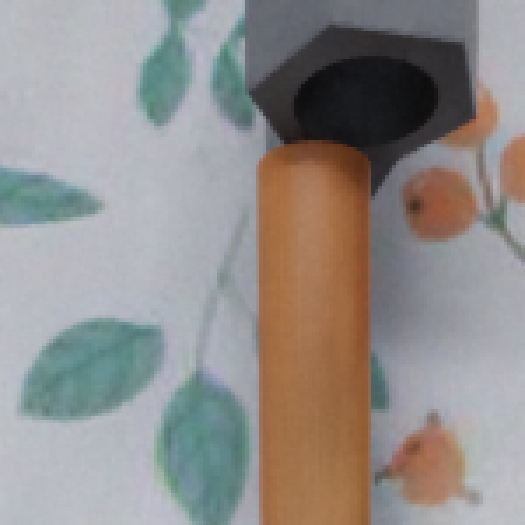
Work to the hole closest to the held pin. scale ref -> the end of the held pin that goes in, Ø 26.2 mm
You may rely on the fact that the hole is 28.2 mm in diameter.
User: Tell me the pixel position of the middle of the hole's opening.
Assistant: (364, 106)
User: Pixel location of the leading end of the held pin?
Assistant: (313, 165)
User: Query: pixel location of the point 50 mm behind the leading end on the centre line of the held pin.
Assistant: (313, 395)
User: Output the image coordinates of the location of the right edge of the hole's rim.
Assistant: (439, 104)
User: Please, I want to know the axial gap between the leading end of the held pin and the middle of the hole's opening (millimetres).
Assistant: 1.7 mm
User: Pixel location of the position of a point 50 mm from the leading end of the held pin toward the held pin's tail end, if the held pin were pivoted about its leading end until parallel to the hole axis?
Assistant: (311, 392)
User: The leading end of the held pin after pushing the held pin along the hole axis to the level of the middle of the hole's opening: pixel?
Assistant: (313, 157)
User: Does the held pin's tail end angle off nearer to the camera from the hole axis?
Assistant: No
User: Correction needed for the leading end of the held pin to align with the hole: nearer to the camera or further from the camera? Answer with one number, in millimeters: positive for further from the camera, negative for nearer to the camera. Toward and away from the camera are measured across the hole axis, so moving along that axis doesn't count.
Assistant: -18.1
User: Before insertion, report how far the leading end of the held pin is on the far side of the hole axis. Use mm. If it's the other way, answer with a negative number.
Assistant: +18.1
